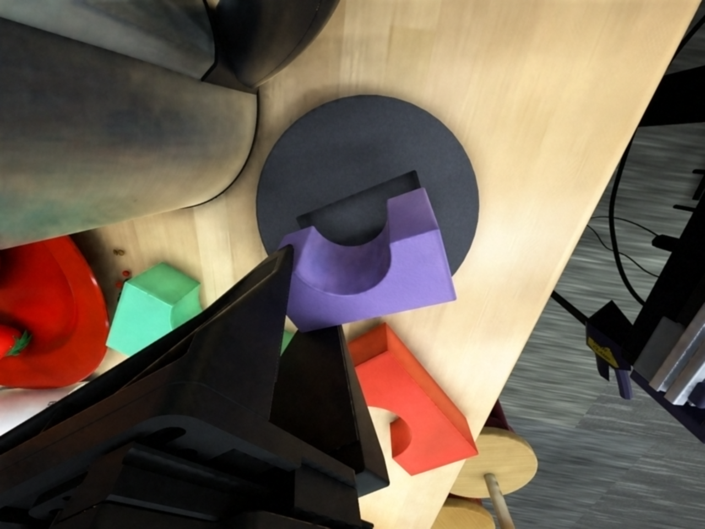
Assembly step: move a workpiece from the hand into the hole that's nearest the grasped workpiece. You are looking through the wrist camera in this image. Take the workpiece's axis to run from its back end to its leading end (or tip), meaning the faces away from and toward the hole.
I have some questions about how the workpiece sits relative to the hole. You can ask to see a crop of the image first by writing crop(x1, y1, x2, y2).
crop(220, 100, 490, 370)
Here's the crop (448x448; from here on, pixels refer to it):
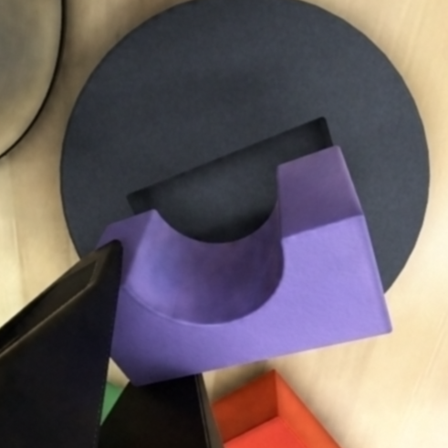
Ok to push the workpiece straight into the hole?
Not yet. Swing the workpiece's back end 14° towards the camera, pivoting on its leading end. Then guide it straight in.
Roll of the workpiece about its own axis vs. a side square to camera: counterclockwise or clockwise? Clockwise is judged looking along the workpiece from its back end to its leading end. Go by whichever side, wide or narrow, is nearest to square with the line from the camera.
Counterclockwise
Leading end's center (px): [234, 236]
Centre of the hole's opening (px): [239, 207]
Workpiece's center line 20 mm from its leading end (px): [230, 275]
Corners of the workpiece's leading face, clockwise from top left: [105, 225], [339, 143], [366, 247], [158, 304]
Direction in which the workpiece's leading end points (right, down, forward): [0.08, -0.62, 0.78]
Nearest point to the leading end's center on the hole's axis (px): [236, 236]
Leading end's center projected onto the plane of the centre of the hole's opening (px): [237, 207]
